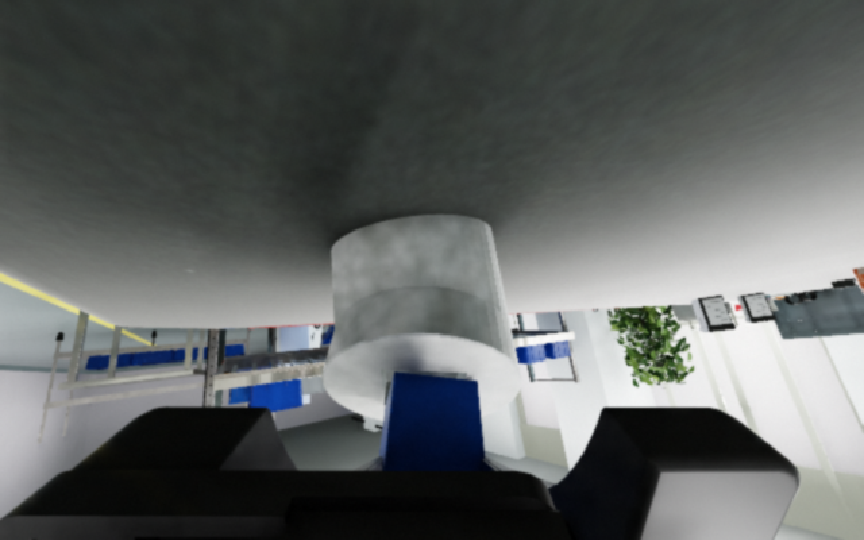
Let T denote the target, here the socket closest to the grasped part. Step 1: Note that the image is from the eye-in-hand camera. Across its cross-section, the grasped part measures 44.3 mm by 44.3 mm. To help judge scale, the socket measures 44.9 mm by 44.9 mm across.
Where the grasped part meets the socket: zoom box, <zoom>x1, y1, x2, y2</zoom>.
<zoom>340, 320, 540, 520</zoom>
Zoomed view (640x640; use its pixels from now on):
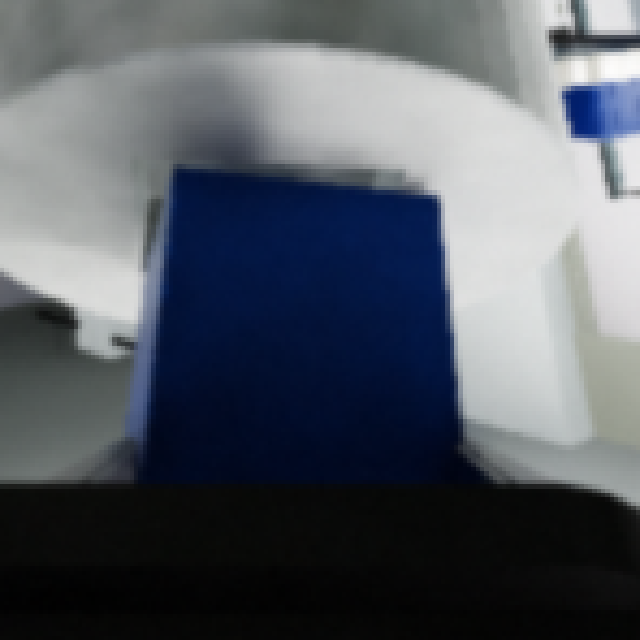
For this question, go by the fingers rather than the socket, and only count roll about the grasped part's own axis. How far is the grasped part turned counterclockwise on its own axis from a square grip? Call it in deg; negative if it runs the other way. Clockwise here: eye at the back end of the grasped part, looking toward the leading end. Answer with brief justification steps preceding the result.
Across its leading end, its midline runs from [157, 223] to [402, 249]
Square in the fingers, that would run from [157, 235] to [407, 238]
So it's rolled about 12° clockwise
Answer: -12
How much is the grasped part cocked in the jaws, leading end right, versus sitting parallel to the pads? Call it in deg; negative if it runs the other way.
1
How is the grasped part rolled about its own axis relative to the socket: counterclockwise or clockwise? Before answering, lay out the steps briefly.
Across its leading end, its midline runs from [157, 223] to [402, 249]
Matched to the socket, that would run from [157, 231] to [406, 242]
So it's rolled about 8° clockwise
Answer: clockwise
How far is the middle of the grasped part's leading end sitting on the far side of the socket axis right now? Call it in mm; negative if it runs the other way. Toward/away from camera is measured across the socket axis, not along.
0.3
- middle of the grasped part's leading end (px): [282, 236]
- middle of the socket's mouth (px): [262, 225]
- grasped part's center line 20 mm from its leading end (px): [279, 359]
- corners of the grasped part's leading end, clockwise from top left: [173, 164], [441, 194], [369, 295], [144, 273]
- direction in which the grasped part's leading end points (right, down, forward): [0.01, -0.70, 0.72]
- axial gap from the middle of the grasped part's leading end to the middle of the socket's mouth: 1.8 mm
